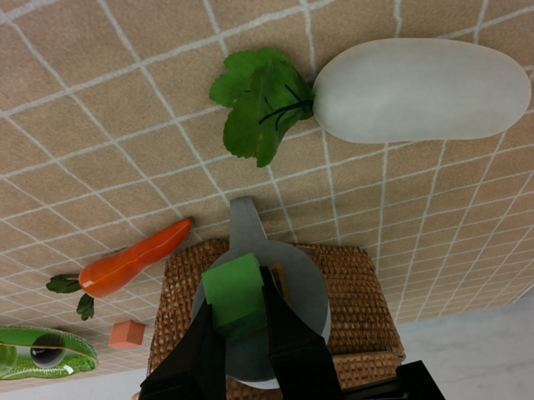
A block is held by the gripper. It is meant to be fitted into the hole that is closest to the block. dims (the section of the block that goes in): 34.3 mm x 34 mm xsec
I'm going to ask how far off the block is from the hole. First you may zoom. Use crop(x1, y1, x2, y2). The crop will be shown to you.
crop(170, 240, 310, 380)
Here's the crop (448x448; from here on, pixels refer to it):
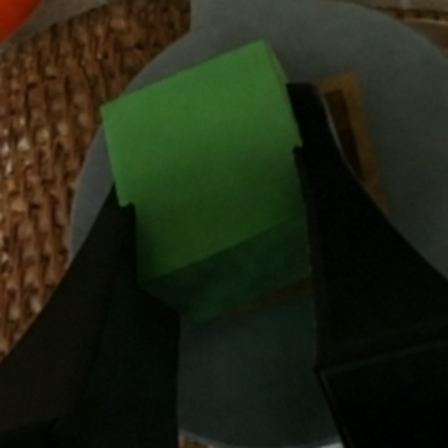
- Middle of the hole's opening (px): (278, 188)
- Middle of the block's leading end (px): (254, 208)
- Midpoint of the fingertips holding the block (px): (238, 159)
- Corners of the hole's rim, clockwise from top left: (188, 132), (342, 88), (382, 254), (205, 302)
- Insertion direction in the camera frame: [0.22, 0.62, 0.75]
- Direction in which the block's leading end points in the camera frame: [0.21, 0.60, 0.78]
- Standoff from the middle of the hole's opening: 1 mm
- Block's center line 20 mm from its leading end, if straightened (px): (226, 174)
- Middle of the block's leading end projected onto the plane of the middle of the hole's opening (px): (255, 210)
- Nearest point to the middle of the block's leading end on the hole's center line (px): (277, 187)
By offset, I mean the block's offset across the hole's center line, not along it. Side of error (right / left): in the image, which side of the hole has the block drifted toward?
Left
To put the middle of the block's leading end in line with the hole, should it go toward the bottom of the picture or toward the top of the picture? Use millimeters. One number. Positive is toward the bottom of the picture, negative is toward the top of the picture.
-4
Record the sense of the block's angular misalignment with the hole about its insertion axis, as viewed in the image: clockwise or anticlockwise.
anticlockwise
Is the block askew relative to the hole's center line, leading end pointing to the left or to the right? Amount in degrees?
1° left
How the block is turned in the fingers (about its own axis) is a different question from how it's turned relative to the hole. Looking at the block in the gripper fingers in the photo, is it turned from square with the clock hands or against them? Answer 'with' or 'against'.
against
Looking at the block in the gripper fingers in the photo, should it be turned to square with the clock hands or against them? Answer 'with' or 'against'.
with
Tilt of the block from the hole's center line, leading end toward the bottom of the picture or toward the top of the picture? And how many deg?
2° up
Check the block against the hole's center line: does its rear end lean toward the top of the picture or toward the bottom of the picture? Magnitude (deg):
2° down
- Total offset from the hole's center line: 6 mm
